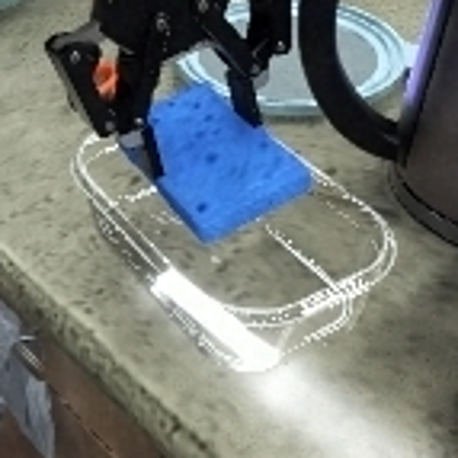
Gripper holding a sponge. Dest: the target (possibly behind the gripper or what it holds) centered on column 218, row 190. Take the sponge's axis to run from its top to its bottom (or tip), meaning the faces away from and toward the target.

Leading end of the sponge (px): (206, 164)
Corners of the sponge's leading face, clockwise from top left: (113, 143), (208, 95), (316, 189), (204, 247)
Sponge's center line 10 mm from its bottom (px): (203, 151)
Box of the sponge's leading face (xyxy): [113, 95, 316, 247]
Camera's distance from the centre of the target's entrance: 51.3 cm
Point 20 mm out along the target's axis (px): (219, 164)
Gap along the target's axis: 9.8 mm
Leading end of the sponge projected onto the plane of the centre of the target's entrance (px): (206, 176)
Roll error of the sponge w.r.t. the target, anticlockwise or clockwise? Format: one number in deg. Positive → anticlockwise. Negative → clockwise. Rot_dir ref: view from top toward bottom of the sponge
-5
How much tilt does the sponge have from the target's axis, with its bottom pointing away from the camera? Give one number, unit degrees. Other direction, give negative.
6
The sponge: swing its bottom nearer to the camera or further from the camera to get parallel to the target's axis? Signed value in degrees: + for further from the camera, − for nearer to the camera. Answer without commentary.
-6
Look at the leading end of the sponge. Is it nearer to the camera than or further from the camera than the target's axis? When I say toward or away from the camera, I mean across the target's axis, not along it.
Further
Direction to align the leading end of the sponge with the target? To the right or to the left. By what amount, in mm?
7.6 mm right
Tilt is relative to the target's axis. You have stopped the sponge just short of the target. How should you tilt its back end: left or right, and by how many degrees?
Right, 11°
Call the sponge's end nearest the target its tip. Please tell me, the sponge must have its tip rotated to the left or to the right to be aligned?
To the left.
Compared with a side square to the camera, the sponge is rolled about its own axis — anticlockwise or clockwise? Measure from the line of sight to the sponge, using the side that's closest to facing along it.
Anticlockwise
